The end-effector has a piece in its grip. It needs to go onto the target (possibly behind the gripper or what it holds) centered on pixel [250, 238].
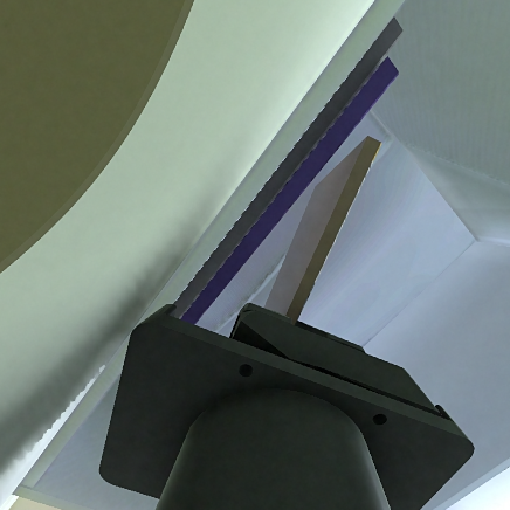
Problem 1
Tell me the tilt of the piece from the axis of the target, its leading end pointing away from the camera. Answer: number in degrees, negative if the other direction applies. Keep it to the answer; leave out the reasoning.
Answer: 11
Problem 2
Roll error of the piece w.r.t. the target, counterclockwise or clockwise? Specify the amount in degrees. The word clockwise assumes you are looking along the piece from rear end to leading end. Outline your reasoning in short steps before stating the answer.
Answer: Across its leading end, its midline runs from (235, 391) to (330, 171)
Matched to the target, that would run from (235, 390) to (330, 171)
So it's rolled about 0°
Answer: 0 deg
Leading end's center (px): (276, 296)
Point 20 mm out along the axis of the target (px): (269, 254)
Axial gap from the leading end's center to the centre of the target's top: 47.3 mm
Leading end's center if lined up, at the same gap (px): (292, 273)
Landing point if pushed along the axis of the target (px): (232, 263)
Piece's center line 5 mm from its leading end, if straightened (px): (280, 300)
